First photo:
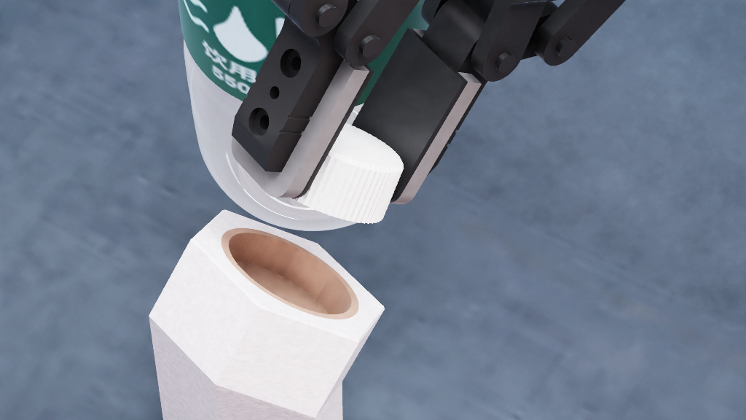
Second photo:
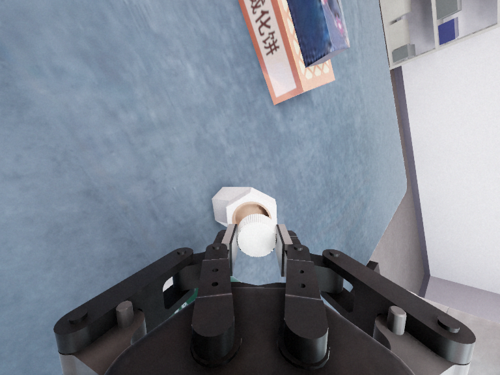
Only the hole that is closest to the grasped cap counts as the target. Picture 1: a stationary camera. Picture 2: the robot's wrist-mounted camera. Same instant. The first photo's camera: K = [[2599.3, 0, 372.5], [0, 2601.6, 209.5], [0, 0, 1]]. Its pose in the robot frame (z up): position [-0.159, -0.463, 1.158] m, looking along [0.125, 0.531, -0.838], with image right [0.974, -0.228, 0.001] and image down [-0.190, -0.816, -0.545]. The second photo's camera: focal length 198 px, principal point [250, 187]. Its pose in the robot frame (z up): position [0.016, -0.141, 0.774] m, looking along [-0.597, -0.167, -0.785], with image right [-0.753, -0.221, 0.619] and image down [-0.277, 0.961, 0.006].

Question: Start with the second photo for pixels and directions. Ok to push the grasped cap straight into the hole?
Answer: No. Tilt the grasped cap's tail end 7 degrees toward the viewer, pivoting on its leading end. Move the grasped cap 5.4 mm to the left and 1.1 mm away from the viewer. Then slide it straight in.
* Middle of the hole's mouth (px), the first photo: [290, 273]
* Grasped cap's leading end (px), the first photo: [322, 192]
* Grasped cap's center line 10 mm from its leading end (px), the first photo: [338, 154]
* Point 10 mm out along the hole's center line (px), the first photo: [309, 238]
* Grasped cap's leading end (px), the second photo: [256, 230]
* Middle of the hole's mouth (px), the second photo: [251, 220]
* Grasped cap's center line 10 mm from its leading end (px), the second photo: [256, 238]
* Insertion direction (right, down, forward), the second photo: [0.06, -0.21, 0.98]
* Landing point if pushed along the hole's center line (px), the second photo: [257, 220]
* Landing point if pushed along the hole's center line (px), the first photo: [276, 273]
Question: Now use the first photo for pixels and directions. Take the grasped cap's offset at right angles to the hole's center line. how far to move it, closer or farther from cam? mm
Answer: farther, 4.6 mm
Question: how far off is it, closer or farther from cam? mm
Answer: closer, 4.6 mm
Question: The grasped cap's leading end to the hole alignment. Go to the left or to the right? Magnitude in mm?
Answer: Right, 2.9 mm
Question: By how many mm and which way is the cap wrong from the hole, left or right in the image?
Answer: 2.9 mm left
